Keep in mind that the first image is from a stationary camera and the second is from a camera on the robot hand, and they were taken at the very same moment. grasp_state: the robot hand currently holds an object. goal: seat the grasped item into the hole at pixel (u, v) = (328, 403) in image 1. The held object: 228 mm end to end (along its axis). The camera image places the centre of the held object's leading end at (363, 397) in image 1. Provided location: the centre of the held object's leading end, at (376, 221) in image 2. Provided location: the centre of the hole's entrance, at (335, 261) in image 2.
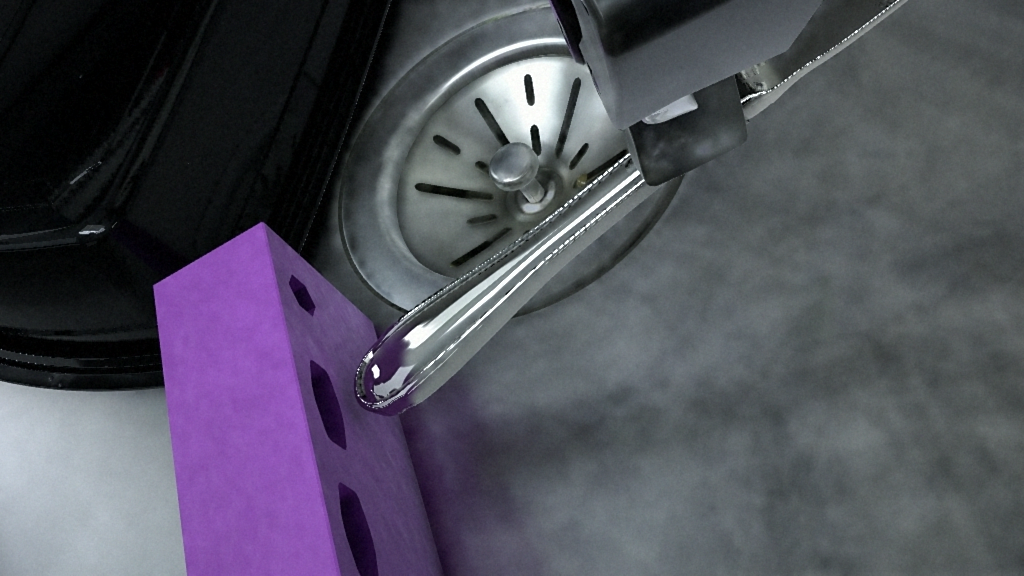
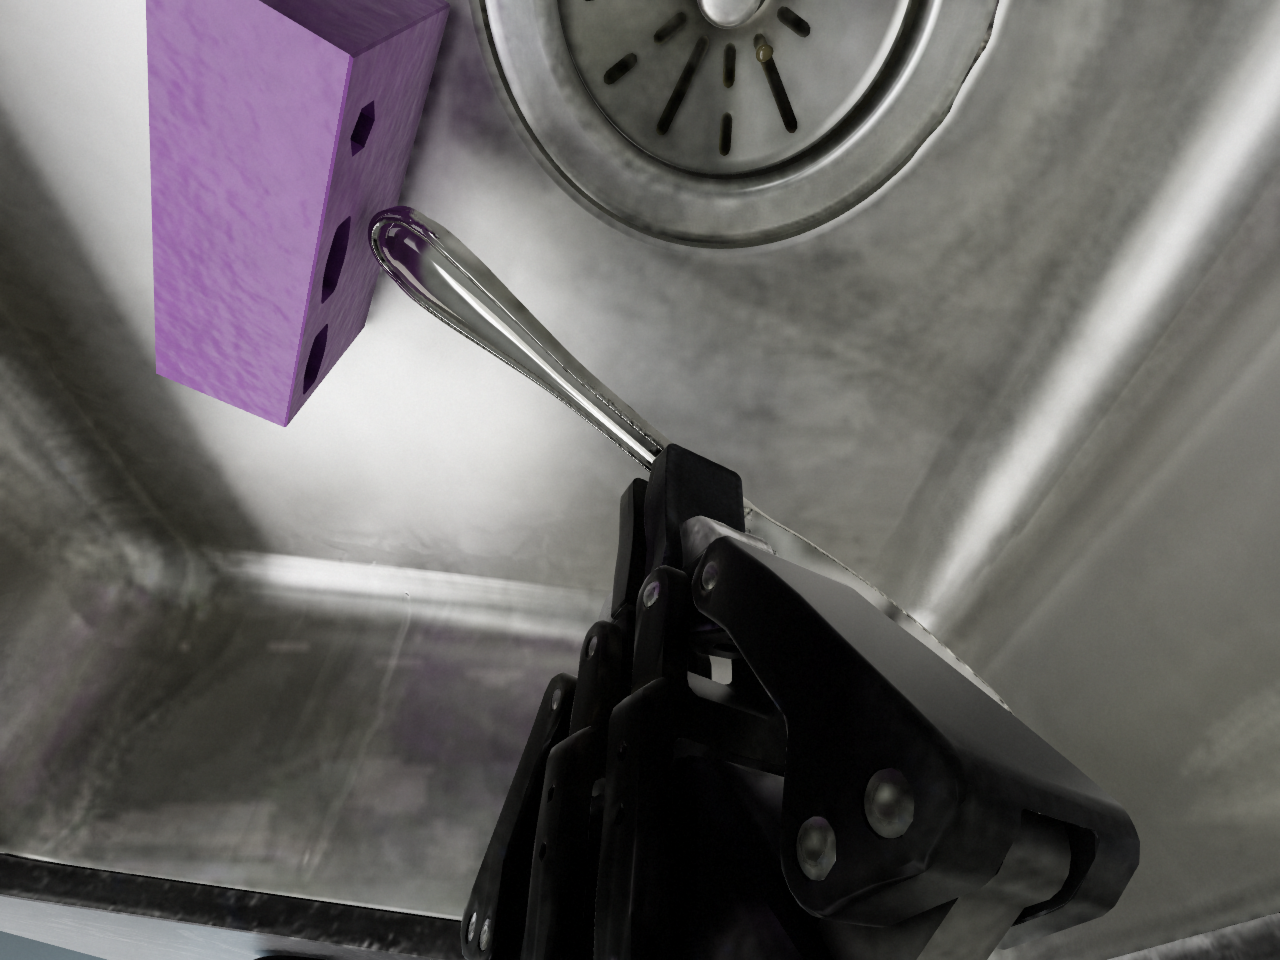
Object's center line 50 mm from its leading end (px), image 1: (511, 277)
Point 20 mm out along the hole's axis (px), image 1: (403, 362)
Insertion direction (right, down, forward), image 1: [-0.87, 0.48, 0.15]
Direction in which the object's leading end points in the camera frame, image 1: [-0.71, 0.57, 0.41]
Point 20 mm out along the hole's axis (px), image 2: (416, 302)
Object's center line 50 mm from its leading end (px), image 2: (534, 352)
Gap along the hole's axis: 3.0 mm
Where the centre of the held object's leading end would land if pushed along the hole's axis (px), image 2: (364, 215)
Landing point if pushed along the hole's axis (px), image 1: (352, 403)
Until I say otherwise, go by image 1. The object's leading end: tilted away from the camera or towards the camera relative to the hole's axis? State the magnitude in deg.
Away, 16.1°
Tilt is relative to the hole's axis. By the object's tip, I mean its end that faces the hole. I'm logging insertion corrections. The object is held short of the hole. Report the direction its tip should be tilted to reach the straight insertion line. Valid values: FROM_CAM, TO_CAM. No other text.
TO_CAM
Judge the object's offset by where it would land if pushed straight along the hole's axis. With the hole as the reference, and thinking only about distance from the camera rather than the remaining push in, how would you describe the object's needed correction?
Closer to the camera
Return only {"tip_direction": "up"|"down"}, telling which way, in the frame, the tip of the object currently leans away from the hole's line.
{"tip_direction": "down"}
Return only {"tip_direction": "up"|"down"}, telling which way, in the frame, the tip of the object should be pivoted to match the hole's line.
{"tip_direction": "up"}
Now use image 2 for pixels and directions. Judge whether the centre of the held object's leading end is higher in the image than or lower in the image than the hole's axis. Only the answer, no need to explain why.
Higher
